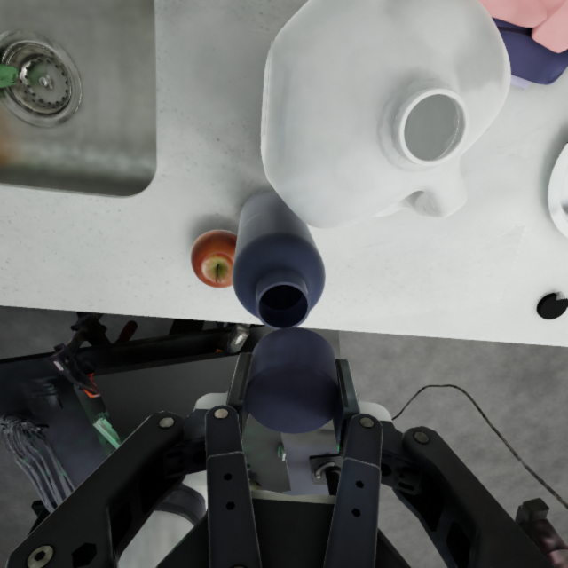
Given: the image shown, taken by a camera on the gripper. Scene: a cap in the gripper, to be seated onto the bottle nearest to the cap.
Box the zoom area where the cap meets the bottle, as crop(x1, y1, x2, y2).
crop(170, 210, 380, 420)
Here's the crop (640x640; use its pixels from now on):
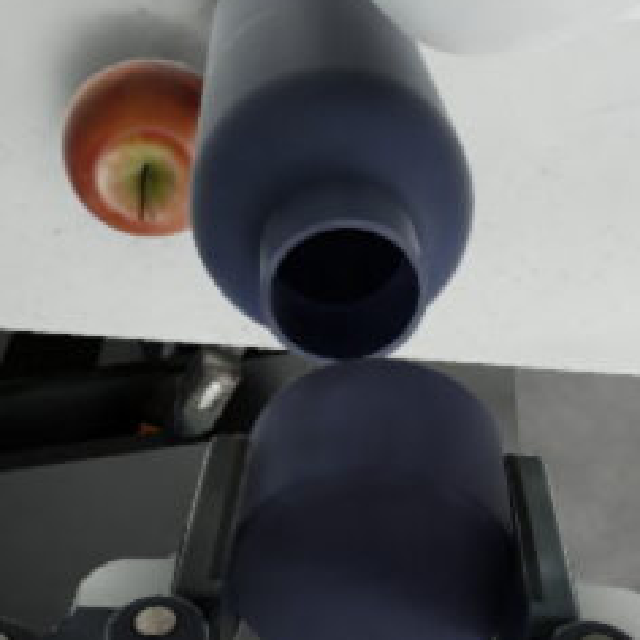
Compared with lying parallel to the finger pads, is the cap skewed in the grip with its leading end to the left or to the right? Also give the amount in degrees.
0°
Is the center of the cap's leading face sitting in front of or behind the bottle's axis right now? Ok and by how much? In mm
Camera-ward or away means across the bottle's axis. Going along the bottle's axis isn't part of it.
2 mm in front
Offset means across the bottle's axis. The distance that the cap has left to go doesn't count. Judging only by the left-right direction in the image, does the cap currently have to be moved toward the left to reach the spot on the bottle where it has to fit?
Yes
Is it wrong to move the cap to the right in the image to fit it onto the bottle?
Yes
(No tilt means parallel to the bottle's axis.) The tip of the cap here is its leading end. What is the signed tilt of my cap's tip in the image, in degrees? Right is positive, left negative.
7°
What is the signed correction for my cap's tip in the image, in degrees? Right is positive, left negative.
-7°
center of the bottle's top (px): [344, 295]
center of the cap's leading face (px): [376, 460]
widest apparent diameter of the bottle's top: 171 px
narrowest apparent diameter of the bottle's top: 148 px
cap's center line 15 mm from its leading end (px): [374, 524]
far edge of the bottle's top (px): [355, 367]
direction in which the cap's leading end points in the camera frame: [0.04, -0.47, 0.88]
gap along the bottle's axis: 62 mm
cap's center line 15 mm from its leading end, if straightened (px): [385, 520]
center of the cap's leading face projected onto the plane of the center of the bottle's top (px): [349, 284]
